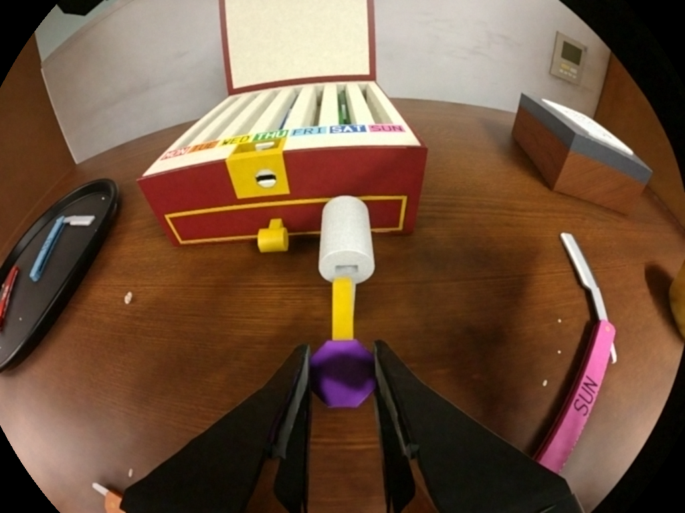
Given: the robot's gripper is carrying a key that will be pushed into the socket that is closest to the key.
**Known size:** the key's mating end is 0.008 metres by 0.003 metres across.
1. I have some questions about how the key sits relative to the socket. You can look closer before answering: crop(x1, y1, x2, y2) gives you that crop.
crop(300, 260, 410, 370)
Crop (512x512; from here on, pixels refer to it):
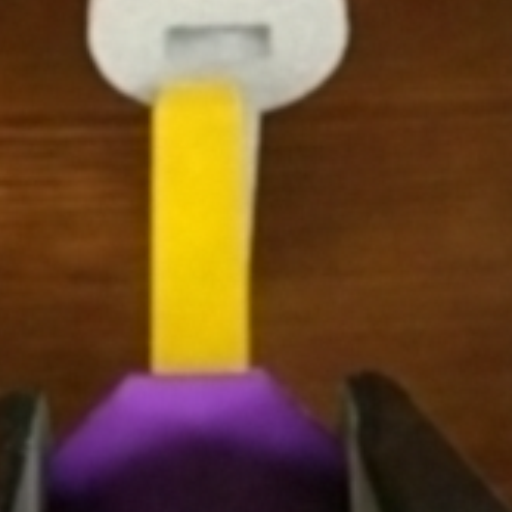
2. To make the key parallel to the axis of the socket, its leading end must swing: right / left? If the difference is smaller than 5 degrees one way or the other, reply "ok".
ok
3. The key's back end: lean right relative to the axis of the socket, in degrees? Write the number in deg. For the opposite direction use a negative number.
0
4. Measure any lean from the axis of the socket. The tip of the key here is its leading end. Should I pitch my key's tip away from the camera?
Yes.
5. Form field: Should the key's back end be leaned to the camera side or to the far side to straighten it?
The back end should be leaned 13° to the camera side.
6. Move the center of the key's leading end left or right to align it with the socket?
right
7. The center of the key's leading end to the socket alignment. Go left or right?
right
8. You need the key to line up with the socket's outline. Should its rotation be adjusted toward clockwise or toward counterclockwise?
It should be adjusted toward clockwise.
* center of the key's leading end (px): (198, 84)
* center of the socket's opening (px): (218, 42)
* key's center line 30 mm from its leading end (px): (201, 407)
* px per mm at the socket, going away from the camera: 6.6
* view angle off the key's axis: 66 degrees
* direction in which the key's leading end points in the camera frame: [-0.01, -0.88, 0.47]
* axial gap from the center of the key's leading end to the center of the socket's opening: 4.9 mm
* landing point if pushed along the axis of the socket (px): (198, 43)
